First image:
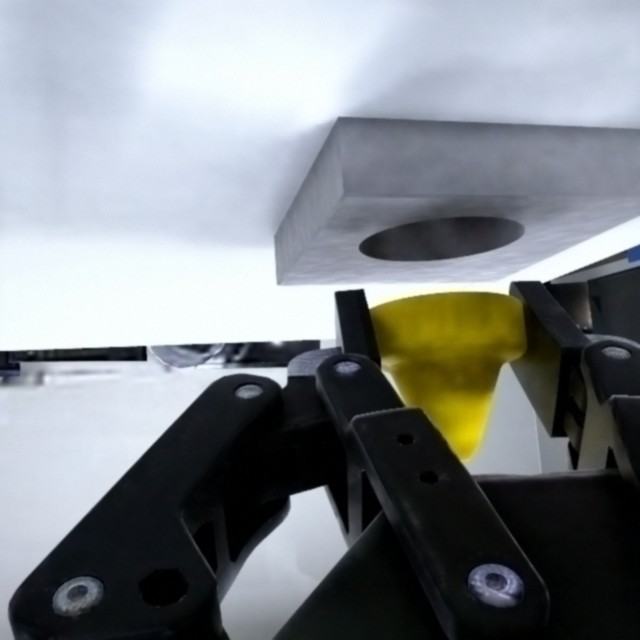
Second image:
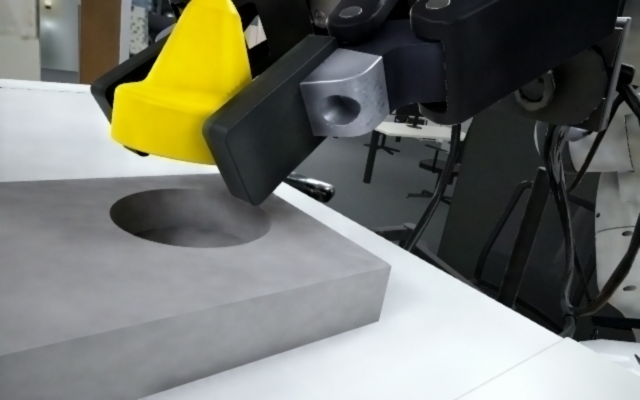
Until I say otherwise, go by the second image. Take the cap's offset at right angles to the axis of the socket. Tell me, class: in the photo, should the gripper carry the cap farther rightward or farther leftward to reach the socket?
It should carry it farther rightward.
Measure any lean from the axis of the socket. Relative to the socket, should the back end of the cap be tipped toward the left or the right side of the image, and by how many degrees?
Toward the left side, 3 degrees
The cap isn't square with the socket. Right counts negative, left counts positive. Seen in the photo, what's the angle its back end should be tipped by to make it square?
3°
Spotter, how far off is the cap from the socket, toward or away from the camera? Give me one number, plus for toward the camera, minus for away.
-1 mm
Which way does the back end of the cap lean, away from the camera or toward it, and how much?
Away from the camera, 4 degrees.
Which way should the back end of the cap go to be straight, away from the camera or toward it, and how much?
Toward the camera, 4 degrees.
